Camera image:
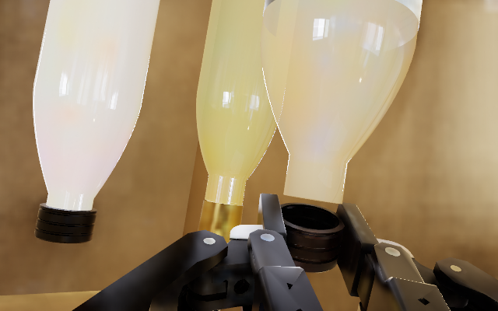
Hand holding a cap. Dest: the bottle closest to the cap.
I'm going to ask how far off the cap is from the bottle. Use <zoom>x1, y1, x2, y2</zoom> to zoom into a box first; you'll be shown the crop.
<zoom>280, 170, 390, 280</zoom>
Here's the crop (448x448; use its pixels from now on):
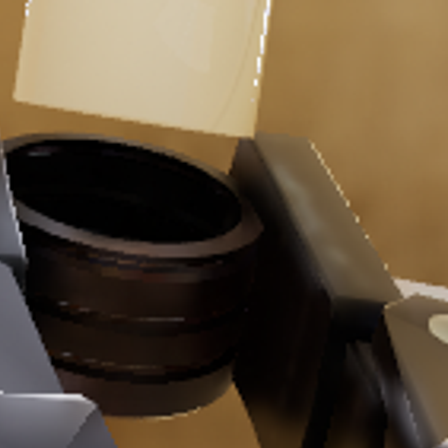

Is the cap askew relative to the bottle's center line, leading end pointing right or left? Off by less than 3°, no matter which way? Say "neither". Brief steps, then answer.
Leading end at (118, 187)
10 mm back along its center line: (103, 276)
If it were straight, that would be at (104, 285)
The difference has a component of 2.8 px left
At about 9.91 px/mm, that's 2.8 / 9.91 = 0.3 mm
Its tail end leans asin(0.3 / 10) = 2° that way, so its leading end points right
Answer: neither

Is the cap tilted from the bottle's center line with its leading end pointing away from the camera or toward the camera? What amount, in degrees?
19° toward
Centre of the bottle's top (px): (131, 118)
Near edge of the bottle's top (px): (131, 120)
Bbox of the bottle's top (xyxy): [15, 99, 252, 137]
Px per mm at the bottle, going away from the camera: 0.2
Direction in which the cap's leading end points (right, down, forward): [0.12, -0.96, -0.26]
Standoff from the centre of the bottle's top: 7.1 mm
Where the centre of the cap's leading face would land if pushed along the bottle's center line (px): (128, 118)
